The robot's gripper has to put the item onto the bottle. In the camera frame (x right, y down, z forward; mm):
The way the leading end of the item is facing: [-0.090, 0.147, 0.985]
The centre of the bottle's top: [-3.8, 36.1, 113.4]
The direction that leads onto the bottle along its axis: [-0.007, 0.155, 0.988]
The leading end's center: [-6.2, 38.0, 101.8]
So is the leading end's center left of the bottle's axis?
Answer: yes
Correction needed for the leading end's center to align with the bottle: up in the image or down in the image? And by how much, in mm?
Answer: 3.7 mm up
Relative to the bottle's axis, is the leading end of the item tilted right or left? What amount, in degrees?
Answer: 5° left
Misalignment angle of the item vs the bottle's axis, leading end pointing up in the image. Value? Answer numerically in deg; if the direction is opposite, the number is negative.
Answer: 0
